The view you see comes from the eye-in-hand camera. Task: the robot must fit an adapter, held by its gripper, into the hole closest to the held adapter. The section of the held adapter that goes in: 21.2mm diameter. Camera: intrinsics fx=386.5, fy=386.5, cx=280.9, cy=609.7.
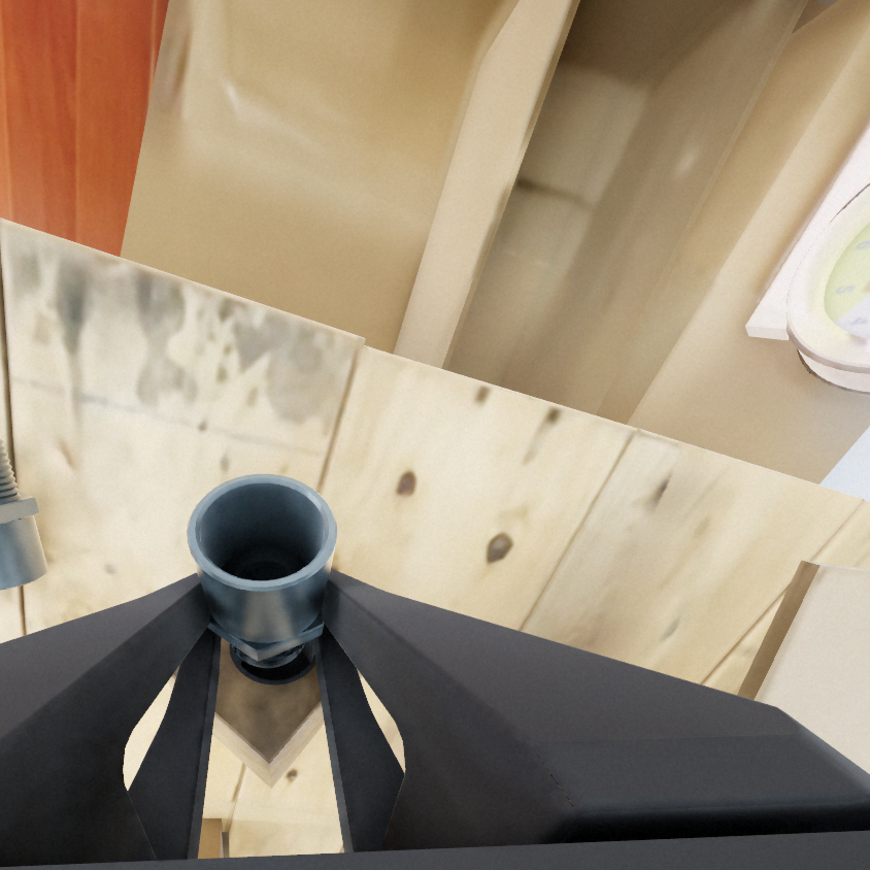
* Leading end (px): [268, 632]
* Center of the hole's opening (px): [275, 644]
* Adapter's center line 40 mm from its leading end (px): [262, 534]
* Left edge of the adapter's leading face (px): [229, 633]
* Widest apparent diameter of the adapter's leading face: 78 px
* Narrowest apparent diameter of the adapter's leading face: 70 px
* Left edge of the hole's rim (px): [234, 645]
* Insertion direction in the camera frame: [0.00, 0.62, 0.78]
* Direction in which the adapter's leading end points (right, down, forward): [-0.01, 0.48, 0.88]
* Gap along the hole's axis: 0.005 m
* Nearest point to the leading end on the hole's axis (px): [274, 632]
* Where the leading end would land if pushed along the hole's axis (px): [268, 643]

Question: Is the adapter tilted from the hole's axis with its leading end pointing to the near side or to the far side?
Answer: Far side

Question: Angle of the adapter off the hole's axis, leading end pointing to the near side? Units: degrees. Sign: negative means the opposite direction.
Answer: -9.9

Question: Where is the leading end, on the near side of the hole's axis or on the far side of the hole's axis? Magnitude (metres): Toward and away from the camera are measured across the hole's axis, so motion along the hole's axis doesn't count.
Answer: 0.000 m

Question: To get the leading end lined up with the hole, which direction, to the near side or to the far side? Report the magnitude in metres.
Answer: 0.000 m

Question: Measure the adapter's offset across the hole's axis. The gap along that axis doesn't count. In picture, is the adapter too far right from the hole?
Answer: No

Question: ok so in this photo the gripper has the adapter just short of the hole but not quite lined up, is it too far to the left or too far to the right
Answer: too far to the left
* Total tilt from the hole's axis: 9.9°
